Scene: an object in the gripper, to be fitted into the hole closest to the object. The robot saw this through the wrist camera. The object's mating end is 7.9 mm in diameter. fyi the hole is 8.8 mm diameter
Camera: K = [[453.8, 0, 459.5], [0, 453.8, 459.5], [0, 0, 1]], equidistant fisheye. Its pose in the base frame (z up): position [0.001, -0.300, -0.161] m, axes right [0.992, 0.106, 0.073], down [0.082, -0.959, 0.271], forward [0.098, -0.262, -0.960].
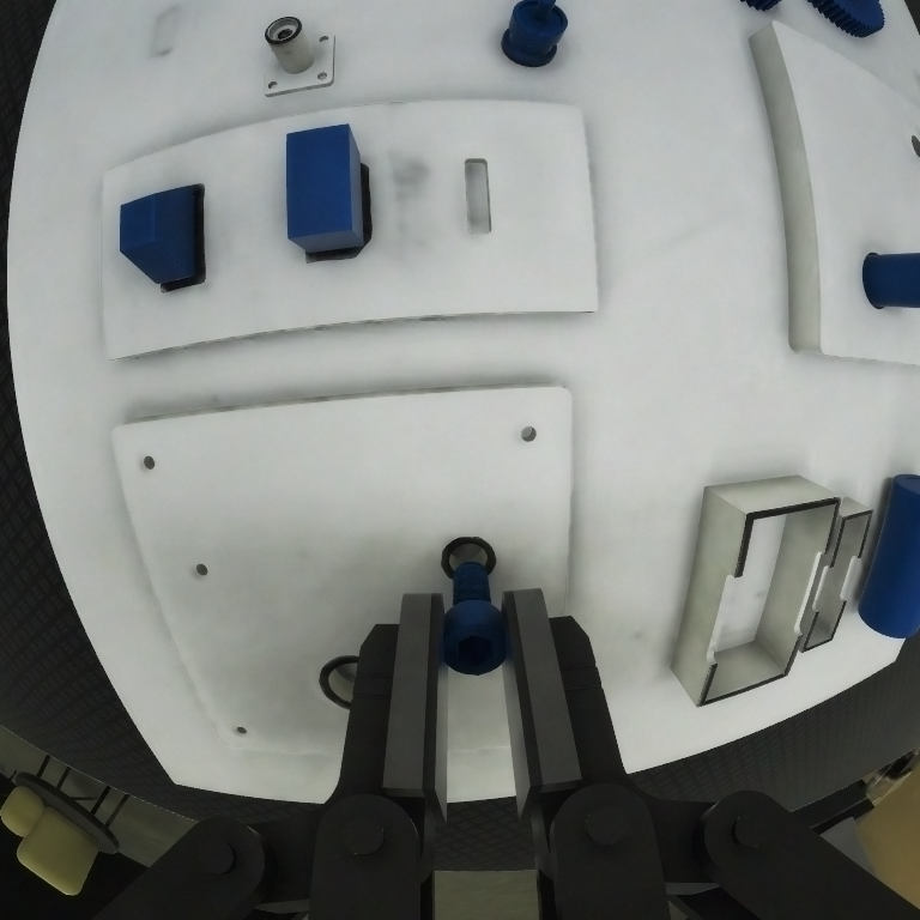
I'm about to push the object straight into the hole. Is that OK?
No. Swing the object's tail end 4 degrees right, pivoting on its leading end. Shift the object 3 mm closer to the camera. Then slide it straight in.
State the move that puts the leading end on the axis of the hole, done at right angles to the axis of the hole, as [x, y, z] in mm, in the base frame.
[-0.6, 2.7, 0.0]
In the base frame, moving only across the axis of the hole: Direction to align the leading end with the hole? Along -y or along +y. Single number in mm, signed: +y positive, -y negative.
3
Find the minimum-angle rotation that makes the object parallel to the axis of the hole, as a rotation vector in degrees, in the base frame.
[0, 4, 0]
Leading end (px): [470, 575]
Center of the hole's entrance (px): [468, 560]
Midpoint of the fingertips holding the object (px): [474, 651]
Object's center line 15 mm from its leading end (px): [472, 611]
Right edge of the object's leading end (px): [487, 572]
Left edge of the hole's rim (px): [449, 564]
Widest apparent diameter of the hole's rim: 38 px
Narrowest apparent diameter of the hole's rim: 33 px
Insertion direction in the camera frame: [-0.07, -0.27, 0.96]
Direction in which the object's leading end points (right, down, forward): [-0.01, -0.26, 0.97]
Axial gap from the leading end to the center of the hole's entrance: 2 mm
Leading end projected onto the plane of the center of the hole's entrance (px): [469, 570]
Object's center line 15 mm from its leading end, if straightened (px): [477, 612]
